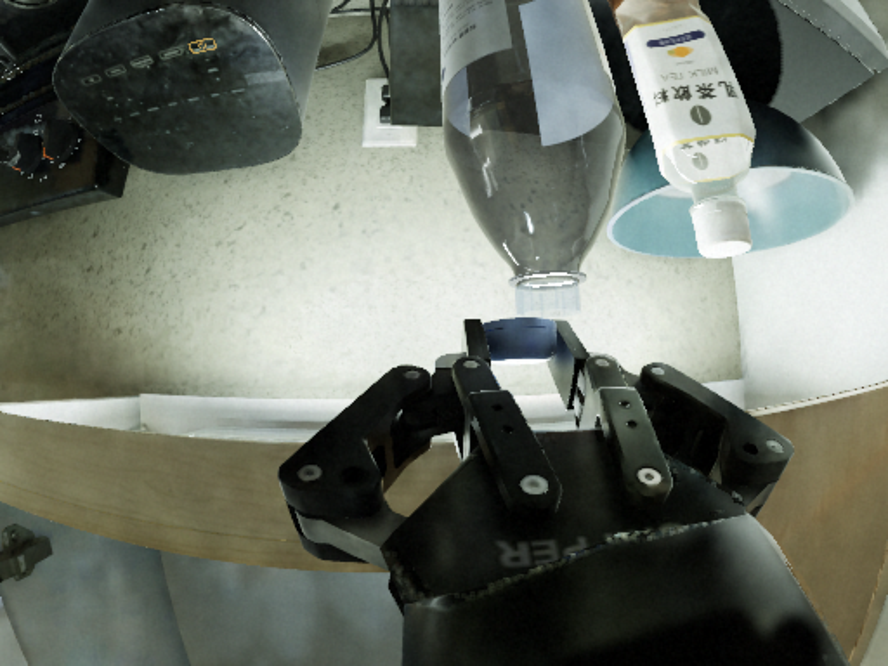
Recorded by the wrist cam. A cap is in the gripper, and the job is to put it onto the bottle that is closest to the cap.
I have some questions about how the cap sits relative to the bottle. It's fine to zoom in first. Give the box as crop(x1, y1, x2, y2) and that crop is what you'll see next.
crop(430, 200, 660, 430)
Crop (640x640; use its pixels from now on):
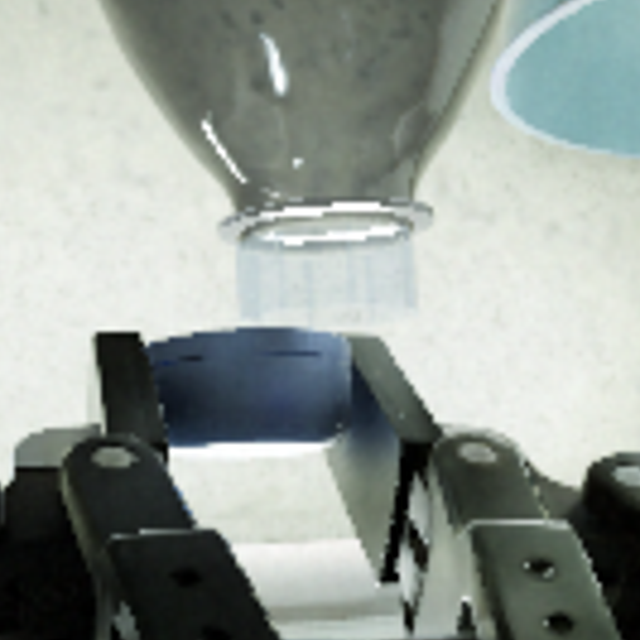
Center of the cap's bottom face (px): (241, 348)
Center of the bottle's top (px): (331, 319)
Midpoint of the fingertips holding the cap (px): (233, 391)
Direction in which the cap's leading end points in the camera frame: [-0.02, -0.99, 0.17]
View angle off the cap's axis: 80 degrees
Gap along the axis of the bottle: 3.3 mm
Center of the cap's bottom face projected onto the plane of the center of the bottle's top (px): (240, 326)
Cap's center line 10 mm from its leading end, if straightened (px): (243, 416)
